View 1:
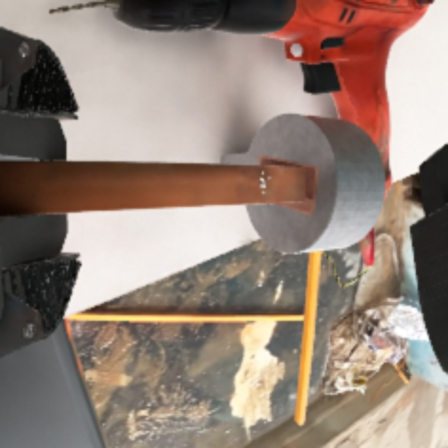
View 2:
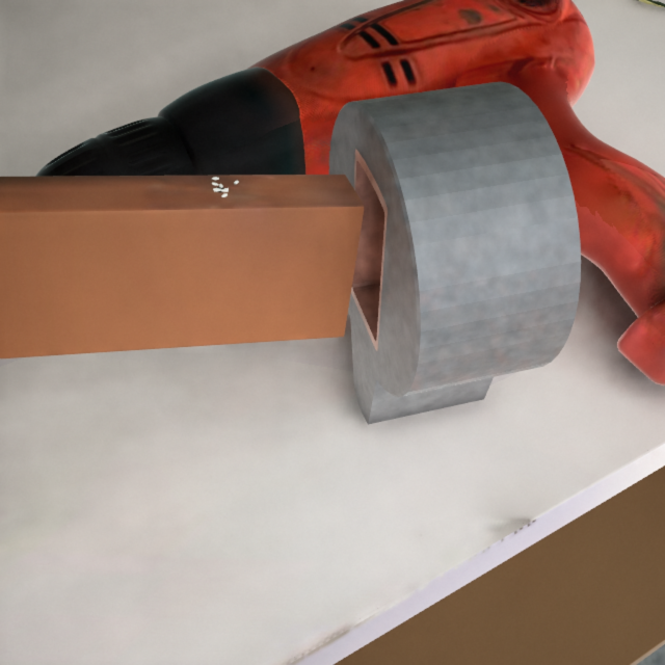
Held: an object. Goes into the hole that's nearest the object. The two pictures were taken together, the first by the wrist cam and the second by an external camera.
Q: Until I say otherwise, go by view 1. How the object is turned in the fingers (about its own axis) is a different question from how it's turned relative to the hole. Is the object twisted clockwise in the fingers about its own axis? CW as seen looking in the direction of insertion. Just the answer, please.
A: yes
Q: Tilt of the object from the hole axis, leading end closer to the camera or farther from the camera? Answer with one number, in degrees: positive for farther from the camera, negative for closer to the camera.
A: 9
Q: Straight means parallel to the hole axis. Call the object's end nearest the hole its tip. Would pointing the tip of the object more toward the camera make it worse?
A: No
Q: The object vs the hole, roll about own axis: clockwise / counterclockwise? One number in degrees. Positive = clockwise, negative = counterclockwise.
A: -8
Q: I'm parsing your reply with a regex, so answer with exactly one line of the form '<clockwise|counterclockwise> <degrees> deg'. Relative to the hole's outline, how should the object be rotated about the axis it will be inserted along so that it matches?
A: clockwise 8 deg
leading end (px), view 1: (276, 183)
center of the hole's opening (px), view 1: (284, 183)
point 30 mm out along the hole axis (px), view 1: (241, 183)
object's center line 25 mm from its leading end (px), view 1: (244, 183)
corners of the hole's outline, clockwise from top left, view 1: (261, 157), (316, 168), (310, 212), (257, 196)
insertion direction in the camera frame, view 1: [0.83, -0.05, 0.56]
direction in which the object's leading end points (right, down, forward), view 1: [0.73, -0.06, 0.68]
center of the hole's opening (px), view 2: (366, 253)
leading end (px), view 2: (343, 257)
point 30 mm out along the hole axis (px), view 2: (256, 272)
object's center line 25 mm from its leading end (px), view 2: (250, 260)
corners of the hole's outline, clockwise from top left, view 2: (356, 156), (385, 210), (376, 343), (352, 287)
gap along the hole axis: 6.4 mm
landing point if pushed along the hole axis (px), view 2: (367, 253)
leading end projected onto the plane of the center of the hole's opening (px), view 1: (284, 183)
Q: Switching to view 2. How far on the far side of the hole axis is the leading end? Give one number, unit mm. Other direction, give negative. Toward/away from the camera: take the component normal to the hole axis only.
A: -0.1
